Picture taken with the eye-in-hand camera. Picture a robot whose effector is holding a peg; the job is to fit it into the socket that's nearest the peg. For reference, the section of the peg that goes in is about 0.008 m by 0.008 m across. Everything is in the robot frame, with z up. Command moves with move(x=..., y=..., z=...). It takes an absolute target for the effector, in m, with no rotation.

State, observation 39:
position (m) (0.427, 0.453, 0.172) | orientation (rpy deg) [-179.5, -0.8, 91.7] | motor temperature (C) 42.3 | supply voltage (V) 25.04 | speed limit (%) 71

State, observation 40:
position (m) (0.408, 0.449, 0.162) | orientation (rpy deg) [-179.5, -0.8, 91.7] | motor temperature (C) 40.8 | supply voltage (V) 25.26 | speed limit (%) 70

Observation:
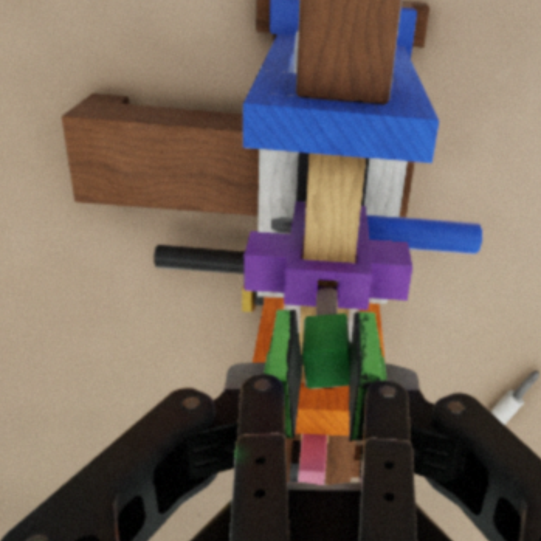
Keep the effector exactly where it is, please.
move(x=0.408, y=0.449, z=0.162)
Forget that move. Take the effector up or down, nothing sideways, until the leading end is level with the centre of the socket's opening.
move(x=0.408, y=0.449, z=0.157)
